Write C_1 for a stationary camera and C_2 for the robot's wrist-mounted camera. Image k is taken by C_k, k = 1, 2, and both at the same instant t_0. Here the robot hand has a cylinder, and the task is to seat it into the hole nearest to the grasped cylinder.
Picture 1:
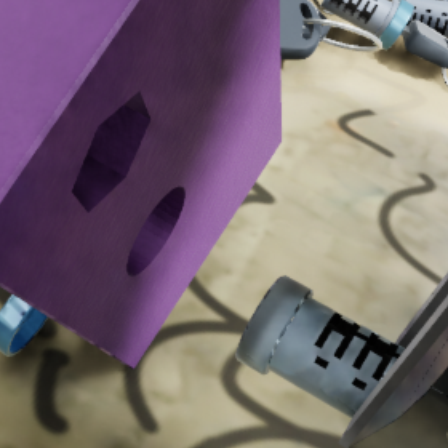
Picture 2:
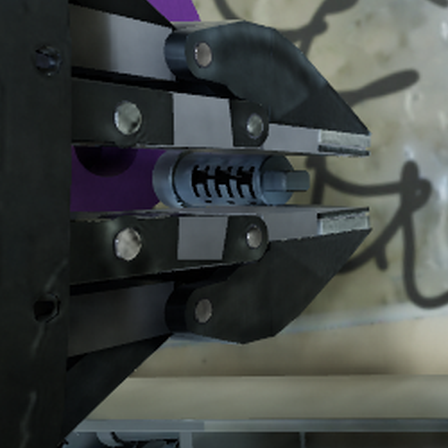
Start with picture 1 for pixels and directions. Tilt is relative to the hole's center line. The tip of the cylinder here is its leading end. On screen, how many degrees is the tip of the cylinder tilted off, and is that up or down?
2°, down
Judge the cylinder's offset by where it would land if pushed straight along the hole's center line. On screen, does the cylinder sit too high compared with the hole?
No
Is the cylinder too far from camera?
No
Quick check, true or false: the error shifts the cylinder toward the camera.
True
